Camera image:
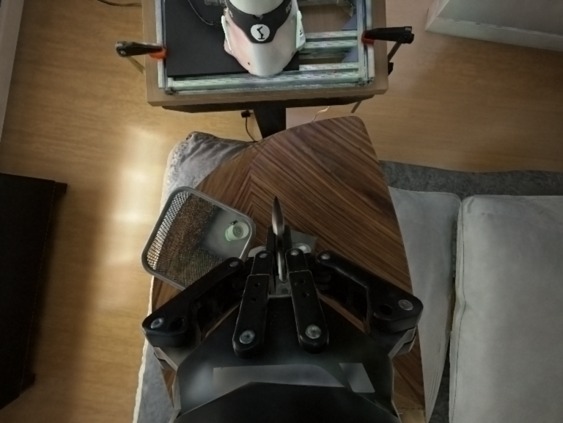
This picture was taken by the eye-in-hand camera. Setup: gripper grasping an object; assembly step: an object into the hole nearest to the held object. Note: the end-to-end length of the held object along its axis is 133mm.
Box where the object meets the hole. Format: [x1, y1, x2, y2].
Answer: [230, 240, 330, 340]
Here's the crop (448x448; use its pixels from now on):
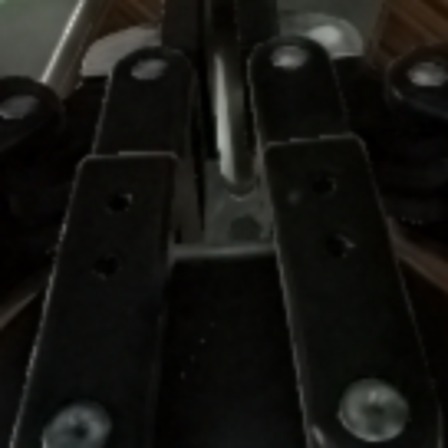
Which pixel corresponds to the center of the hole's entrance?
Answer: [245, 232]
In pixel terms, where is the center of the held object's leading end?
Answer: [241, 187]
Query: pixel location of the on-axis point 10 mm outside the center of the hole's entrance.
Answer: [243, 217]
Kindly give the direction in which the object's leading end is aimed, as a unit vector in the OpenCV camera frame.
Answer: [0.05, 0.65, 0.76]
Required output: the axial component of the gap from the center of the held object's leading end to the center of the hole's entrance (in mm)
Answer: 21
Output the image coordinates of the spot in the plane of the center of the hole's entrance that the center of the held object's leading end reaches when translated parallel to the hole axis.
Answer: [244, 221]
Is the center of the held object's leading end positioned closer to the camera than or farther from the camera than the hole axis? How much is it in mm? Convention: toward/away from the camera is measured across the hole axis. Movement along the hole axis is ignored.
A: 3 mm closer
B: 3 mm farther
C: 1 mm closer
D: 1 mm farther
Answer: B
